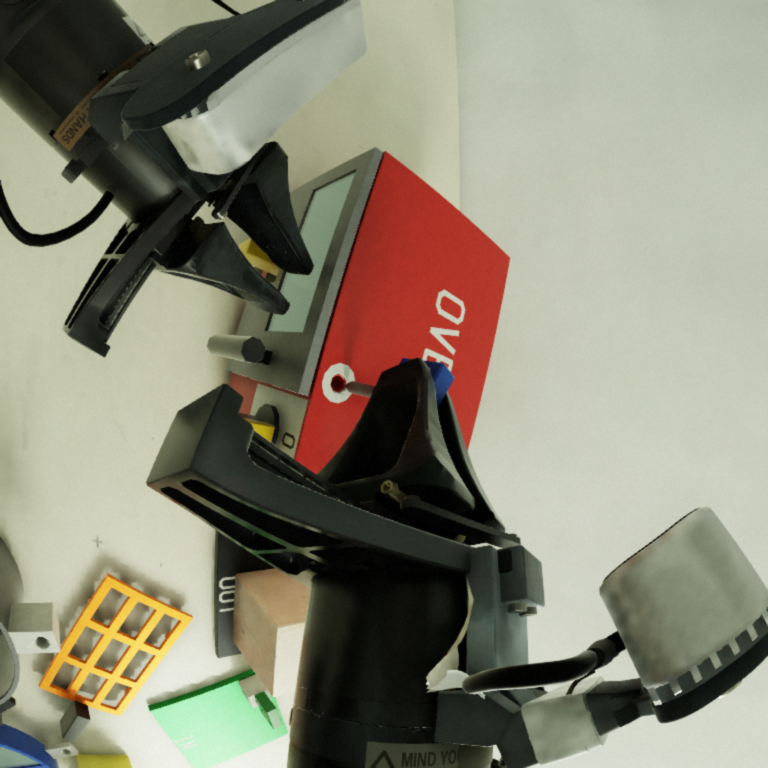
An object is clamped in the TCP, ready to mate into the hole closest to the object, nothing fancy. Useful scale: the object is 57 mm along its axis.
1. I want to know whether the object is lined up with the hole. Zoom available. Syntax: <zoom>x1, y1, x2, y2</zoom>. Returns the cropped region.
<zoom>280, 320, 380, 420</zoom>
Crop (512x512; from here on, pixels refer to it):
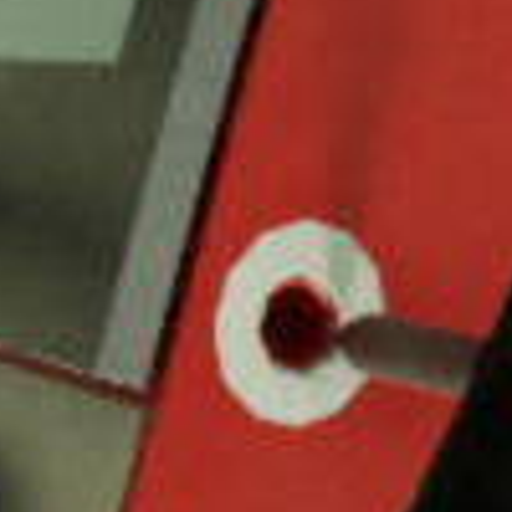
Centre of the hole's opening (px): (302, 323)
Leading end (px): (340, 336)
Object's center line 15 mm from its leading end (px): (433, 358)
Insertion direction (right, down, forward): [-0.66, -0.13, 0.74]
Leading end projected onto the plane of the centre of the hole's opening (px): (329, 333)
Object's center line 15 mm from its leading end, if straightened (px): (434, 357)
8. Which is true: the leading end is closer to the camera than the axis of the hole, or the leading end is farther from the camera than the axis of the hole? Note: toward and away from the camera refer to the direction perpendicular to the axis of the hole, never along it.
Farther
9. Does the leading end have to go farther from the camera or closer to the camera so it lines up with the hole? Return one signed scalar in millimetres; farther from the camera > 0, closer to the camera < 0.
-4
